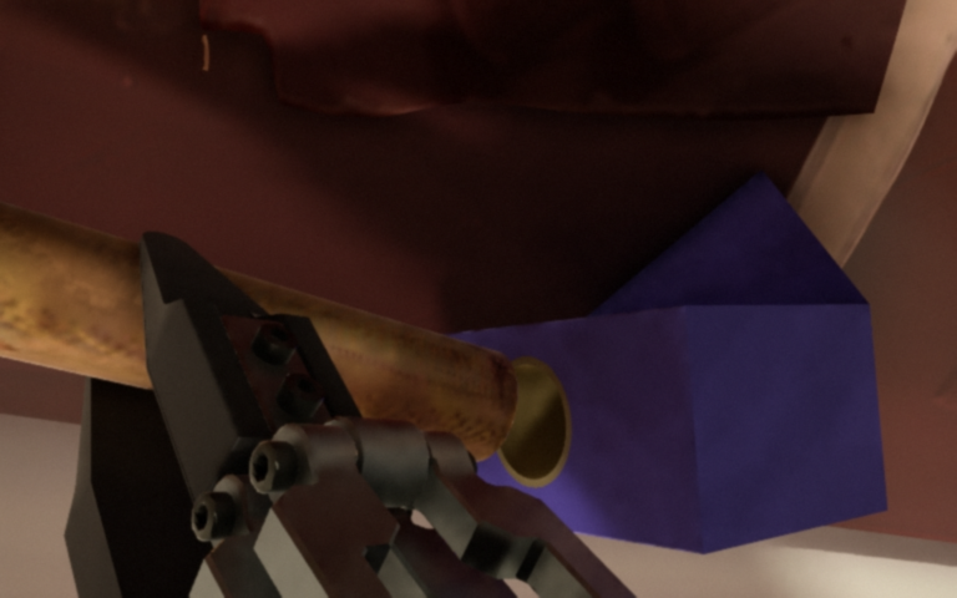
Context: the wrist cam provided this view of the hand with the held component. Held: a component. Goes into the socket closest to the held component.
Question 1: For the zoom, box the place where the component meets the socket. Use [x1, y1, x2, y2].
[310, 200, 660, 550]
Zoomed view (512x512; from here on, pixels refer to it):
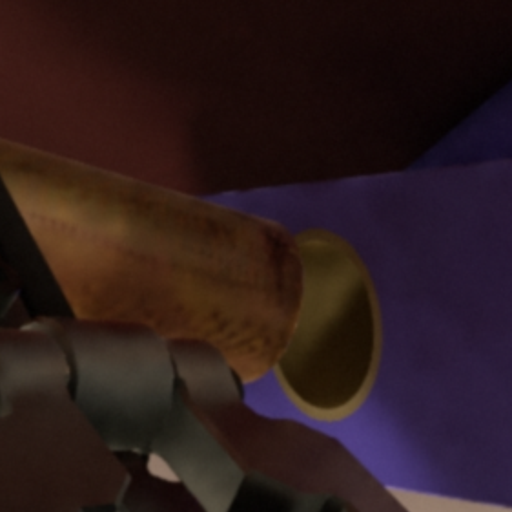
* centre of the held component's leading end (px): [258, 302]
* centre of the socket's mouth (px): [319, 324]
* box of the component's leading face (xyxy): [212, 223, 308, 383]
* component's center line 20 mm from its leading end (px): [138, 270]
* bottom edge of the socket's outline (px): [327, 409]
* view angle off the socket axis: 52 degrees
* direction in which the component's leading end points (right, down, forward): [0.81, 0.27, 0.51]
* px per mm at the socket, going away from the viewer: 4.1
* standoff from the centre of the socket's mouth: 1.27 cm
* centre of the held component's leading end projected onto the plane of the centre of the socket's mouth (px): [327, 296]
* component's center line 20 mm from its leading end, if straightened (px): [137, 312]
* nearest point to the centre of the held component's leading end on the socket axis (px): [249, 331]
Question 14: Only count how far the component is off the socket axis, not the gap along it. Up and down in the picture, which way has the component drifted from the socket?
Up
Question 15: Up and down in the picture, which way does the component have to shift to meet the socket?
Down
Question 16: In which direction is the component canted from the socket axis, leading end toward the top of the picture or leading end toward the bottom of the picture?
down
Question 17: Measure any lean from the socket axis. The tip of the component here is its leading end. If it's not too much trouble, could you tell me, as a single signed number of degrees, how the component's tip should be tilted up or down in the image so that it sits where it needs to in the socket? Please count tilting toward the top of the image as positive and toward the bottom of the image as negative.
+16°
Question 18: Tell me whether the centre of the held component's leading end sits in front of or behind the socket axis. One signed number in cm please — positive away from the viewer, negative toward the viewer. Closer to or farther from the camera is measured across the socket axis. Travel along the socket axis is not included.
-0.28
